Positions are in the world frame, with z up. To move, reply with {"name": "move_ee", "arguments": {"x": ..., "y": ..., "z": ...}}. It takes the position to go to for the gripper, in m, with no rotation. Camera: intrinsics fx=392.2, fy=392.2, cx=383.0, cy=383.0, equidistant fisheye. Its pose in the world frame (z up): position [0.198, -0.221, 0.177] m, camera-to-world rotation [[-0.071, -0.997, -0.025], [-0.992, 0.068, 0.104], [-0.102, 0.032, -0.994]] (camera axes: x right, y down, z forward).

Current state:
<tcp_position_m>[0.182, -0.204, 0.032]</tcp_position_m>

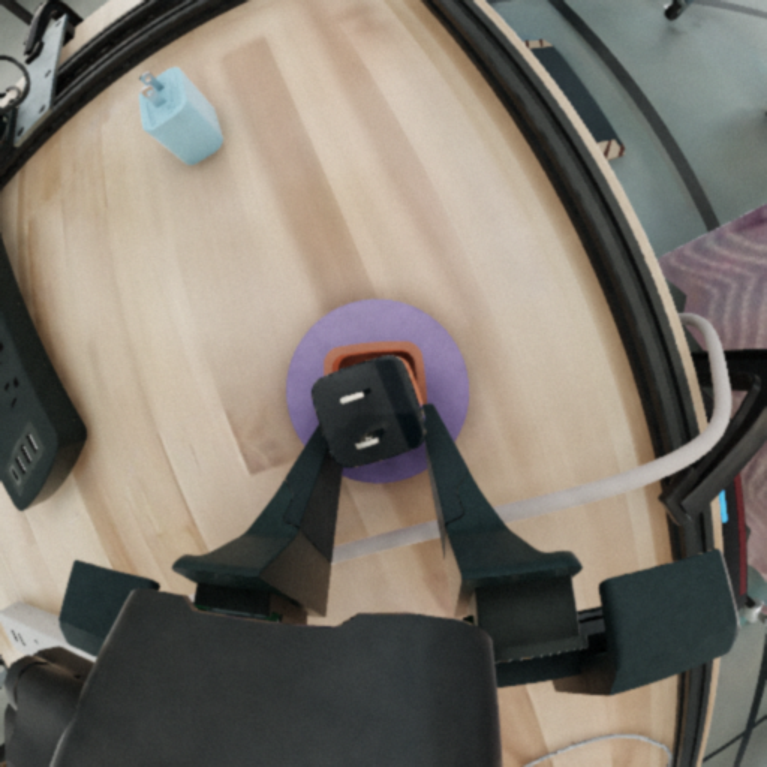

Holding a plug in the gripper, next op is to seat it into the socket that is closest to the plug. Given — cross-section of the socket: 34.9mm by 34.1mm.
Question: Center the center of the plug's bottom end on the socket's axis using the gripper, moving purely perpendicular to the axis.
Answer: {"name": "move_ee", "arguments": {"x": 0.186, "y": -0.201, "z": 0.032}}
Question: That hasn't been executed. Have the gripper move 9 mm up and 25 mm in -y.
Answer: {"name": "move_ee", "arguments": {"x": 0.182, "y": -0.229, "z": 0.041}}
